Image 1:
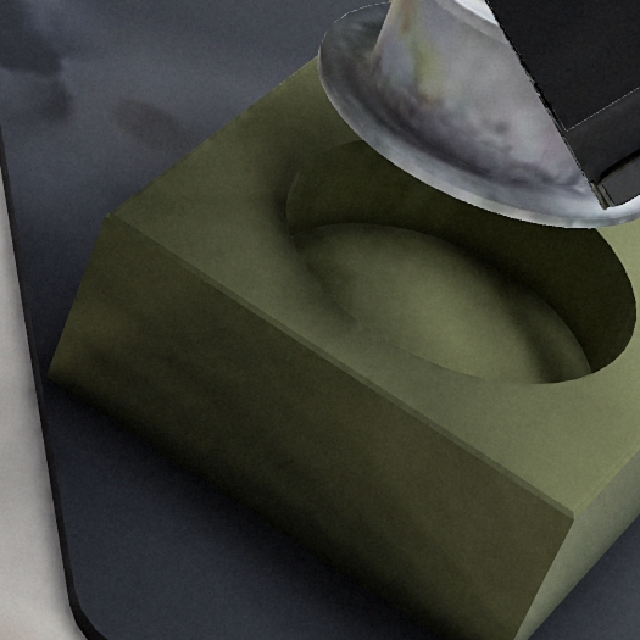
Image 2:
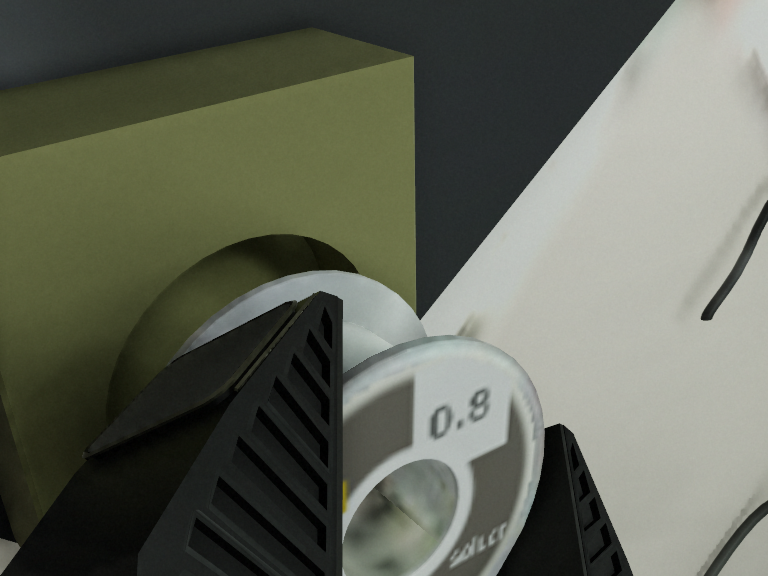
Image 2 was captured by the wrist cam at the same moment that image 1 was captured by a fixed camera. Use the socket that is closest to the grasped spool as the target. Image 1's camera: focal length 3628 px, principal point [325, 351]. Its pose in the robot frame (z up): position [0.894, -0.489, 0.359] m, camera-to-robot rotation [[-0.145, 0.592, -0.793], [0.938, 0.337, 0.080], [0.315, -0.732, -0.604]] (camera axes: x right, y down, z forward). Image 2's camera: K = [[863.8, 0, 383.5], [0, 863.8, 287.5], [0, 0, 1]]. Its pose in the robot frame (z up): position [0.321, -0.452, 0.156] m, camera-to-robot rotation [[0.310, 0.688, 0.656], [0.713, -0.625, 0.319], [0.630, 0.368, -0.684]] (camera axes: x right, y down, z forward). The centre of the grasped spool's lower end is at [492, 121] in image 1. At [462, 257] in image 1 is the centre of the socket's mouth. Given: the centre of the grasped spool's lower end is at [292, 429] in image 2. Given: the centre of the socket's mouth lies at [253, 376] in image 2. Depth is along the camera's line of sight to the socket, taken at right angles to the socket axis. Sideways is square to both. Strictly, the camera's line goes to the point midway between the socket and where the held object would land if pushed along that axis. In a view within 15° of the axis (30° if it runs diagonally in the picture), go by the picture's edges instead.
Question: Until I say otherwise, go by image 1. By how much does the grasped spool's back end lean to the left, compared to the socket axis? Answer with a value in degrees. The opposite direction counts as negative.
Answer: 1
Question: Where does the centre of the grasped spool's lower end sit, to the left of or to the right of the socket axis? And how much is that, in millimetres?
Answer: Left, 4.5 mm
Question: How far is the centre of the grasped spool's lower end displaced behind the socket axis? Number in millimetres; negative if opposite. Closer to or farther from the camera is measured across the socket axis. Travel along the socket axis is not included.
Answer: 4.9
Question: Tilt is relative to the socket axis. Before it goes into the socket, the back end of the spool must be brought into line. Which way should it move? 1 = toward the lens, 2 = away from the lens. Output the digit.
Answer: 1
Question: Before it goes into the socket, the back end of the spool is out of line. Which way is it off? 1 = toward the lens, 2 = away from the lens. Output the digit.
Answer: 2
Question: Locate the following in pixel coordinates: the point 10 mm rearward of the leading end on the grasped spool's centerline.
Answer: [514, 68]
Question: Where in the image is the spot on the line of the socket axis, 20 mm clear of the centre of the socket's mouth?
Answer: [507, 159]
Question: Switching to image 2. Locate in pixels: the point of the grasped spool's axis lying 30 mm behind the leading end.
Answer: [404, 525]
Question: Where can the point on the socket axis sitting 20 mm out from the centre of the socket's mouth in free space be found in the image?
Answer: [314, 427]
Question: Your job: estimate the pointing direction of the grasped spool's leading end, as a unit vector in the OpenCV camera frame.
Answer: [-0.61, -0.33, 0.72]
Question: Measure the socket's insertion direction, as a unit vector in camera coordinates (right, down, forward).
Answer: [-0.63, -0.37, 0.68]
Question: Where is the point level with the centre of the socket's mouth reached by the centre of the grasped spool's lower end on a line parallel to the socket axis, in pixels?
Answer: [226, 372]
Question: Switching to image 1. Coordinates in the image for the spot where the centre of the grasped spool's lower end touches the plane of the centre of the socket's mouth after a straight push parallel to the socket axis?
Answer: [443, 229]
